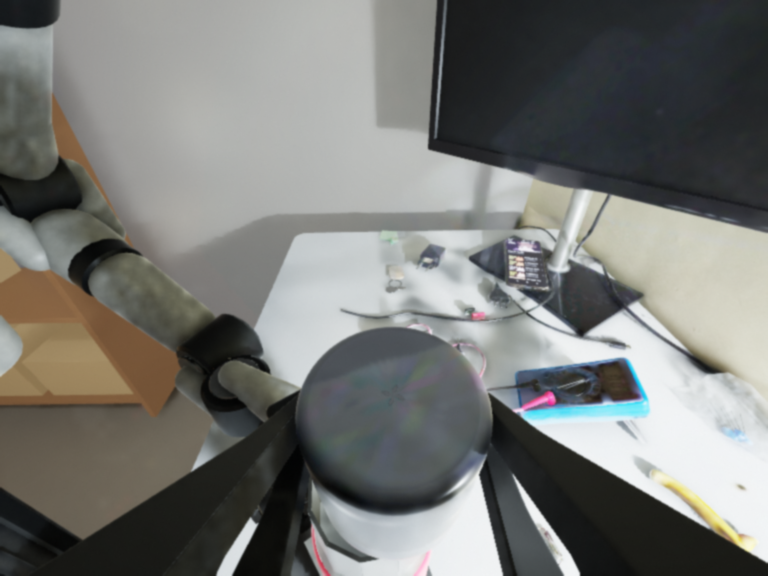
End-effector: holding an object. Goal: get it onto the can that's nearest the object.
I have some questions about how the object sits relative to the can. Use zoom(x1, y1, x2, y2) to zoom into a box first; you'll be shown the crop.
zoom(210, 276, 510, 576)
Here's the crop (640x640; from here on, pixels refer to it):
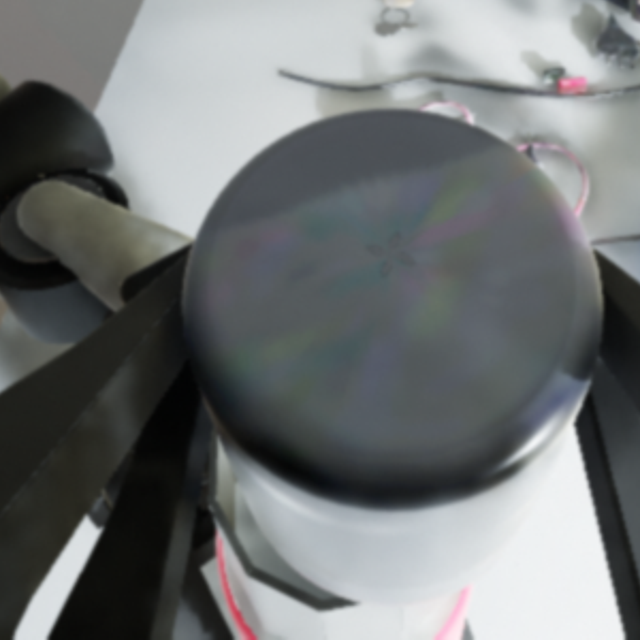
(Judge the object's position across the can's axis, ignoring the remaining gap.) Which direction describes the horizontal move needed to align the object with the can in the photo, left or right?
Left
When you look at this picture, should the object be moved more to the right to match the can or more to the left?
left
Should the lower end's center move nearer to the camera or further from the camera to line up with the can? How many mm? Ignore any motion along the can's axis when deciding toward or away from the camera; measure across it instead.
Nearer, 2 mm
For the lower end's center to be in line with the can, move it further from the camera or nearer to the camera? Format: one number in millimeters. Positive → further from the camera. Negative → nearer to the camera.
-2
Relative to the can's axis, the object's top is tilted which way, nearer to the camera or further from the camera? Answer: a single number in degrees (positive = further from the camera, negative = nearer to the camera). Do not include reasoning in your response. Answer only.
-6
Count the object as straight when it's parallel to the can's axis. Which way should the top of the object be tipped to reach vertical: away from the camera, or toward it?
away
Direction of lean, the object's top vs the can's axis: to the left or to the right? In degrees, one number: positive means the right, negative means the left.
0
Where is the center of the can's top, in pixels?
[343, 438]
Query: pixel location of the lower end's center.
[390, 406]
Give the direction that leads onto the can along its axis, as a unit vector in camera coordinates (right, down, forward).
[0.01, 0.81, 0.59]
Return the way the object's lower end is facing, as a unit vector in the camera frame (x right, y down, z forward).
[0.02, 0.74, 0.67]
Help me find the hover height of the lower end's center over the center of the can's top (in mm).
5 mm
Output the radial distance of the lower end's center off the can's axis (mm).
9 mm
